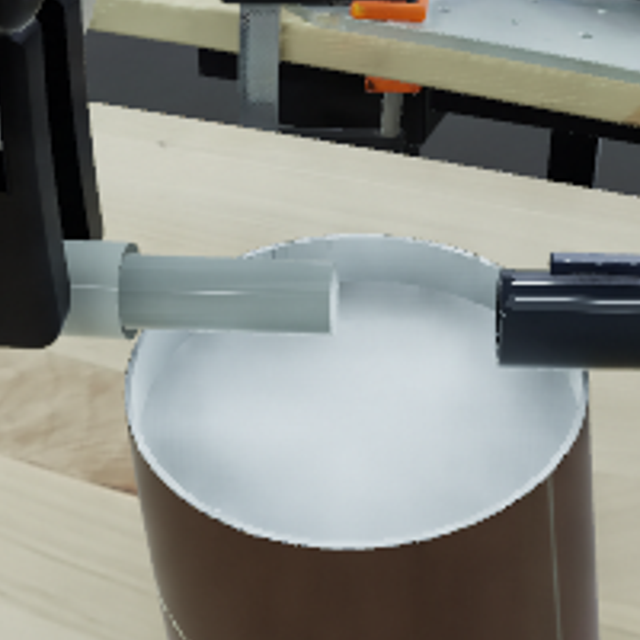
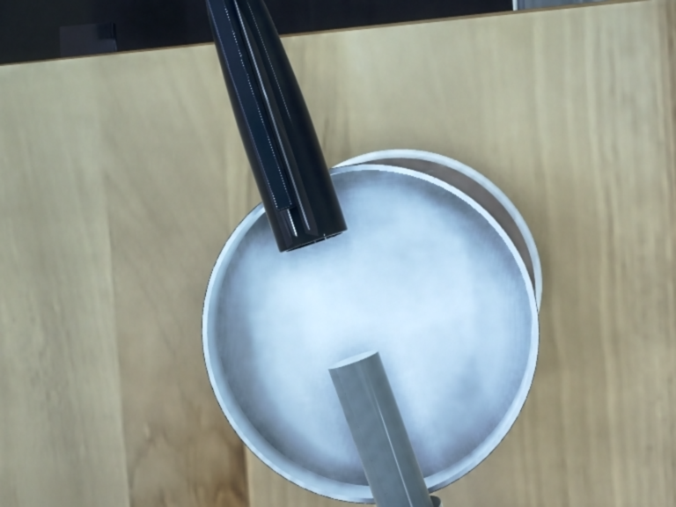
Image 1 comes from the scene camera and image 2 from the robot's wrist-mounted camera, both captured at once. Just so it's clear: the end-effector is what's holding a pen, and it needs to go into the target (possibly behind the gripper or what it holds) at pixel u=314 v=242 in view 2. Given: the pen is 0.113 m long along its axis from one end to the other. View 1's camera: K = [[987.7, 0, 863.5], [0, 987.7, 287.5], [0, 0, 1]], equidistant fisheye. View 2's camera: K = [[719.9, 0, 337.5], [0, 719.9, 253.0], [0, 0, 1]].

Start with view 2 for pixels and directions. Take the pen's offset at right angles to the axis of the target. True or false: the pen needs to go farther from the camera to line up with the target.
True
